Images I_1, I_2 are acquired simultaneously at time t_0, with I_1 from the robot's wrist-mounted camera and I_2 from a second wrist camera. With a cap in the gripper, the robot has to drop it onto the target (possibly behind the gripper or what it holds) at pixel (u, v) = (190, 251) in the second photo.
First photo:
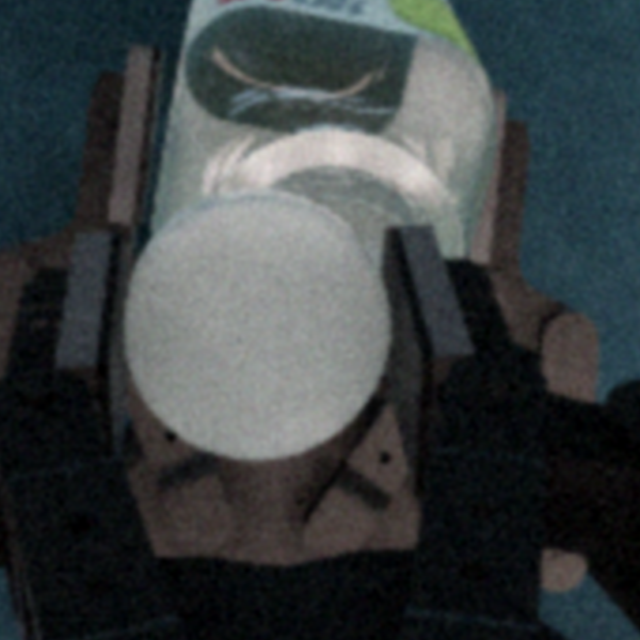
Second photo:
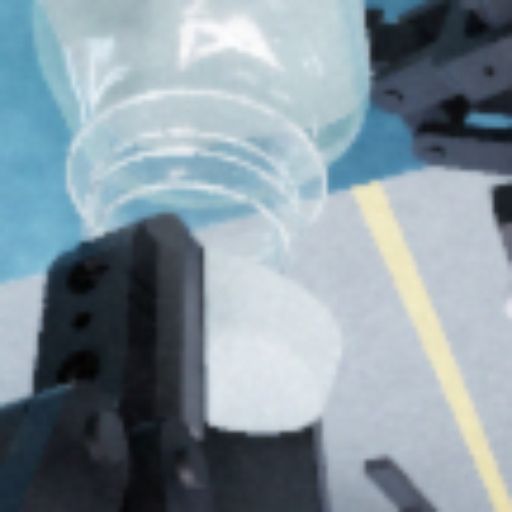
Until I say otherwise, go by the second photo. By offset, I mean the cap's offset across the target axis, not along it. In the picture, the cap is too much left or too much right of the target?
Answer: Too much right
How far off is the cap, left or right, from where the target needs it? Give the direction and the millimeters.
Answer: 6.7 mm right
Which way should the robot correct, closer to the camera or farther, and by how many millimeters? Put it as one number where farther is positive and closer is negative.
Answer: -9.8 mm
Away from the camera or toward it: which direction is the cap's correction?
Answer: Toward the camera.
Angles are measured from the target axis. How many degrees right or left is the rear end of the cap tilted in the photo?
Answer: 15° left.
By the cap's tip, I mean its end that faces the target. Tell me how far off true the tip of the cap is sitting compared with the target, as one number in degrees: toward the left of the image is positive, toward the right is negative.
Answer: -15°
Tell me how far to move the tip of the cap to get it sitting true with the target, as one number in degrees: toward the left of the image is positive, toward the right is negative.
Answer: 15°
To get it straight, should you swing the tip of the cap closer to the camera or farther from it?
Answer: farther
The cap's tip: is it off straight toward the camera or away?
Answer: Toward, by 5°.
